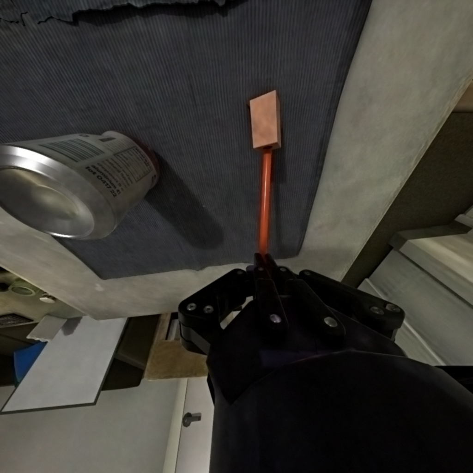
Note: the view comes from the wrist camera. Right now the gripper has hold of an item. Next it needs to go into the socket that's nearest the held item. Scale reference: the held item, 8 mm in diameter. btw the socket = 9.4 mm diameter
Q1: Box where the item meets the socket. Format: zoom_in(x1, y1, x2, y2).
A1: zoom_in(230, 110, 330, 210)
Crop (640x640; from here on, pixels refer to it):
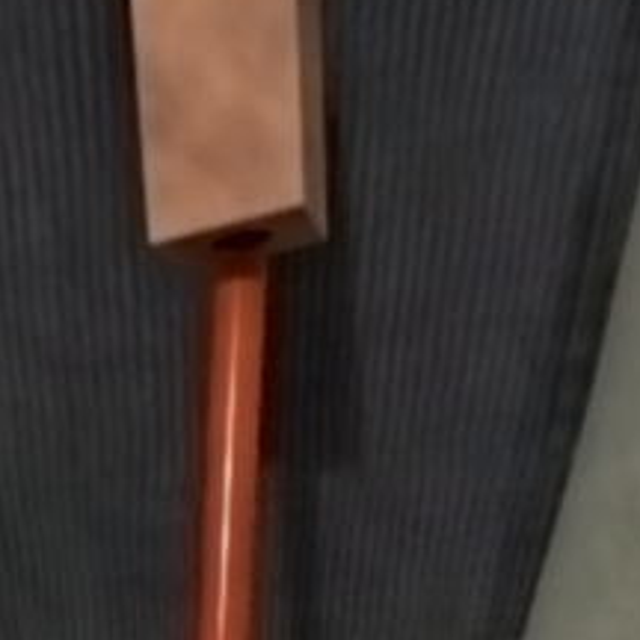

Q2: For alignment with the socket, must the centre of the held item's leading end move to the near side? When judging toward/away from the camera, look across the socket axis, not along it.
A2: yes

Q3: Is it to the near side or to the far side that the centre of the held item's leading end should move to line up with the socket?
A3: near side

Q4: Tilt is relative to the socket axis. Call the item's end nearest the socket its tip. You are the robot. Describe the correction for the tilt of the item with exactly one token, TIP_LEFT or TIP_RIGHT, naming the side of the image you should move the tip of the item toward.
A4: TIP_LEFT

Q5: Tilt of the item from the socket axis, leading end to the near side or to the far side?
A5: far side

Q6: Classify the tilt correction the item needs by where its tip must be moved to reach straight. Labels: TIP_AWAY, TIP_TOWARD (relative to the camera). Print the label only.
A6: TIP_TOWARD

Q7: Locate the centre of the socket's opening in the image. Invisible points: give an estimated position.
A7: [241, 240]

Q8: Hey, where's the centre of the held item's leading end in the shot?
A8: [241, 262]

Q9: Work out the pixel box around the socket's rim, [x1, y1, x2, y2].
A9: [211, 229, 272, 250]

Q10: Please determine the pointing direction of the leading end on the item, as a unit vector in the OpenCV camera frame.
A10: [0.03, -0.99, -0.12]

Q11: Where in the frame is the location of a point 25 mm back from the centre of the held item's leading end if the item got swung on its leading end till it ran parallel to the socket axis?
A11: [249, 425]

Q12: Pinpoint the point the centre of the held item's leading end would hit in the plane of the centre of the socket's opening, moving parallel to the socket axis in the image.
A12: [240, 253]
